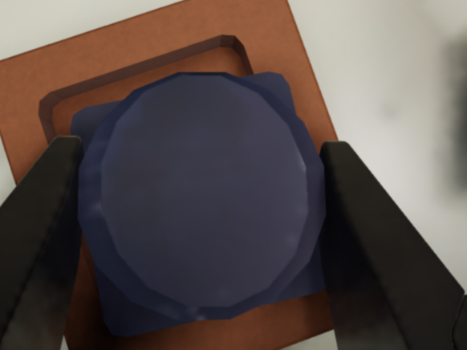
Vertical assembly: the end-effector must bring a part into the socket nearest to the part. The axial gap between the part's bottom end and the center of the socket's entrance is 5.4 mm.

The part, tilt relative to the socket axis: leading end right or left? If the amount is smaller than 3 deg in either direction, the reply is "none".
none

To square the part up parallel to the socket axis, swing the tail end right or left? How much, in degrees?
Left, 1 deg

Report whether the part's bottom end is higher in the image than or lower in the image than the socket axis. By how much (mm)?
Lower, 6.6 mm

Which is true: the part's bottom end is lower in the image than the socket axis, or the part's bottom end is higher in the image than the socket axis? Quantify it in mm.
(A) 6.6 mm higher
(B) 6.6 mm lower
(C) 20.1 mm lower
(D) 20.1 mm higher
B

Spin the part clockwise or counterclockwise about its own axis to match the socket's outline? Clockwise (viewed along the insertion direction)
Counterclockwise

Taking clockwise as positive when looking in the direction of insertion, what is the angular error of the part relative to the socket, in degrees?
7°

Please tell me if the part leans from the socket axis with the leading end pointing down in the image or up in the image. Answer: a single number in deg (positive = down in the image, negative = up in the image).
+5

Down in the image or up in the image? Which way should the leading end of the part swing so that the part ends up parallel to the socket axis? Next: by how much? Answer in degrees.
Up, 5 deg

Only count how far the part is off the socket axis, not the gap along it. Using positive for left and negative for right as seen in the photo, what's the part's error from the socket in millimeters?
-5.9 mm

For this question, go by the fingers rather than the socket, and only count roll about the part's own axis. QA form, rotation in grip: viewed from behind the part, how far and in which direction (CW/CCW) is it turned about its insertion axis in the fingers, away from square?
12° CCW
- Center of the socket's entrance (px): [171, 164]
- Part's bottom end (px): [200, 199]
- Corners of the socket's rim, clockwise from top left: [32, 97], [237, 29], [310, 232], [101, 307]
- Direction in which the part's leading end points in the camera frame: [-0.07, 0.18, 0.98]
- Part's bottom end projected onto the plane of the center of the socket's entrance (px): [200, 198]
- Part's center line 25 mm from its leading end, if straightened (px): [200, 203]
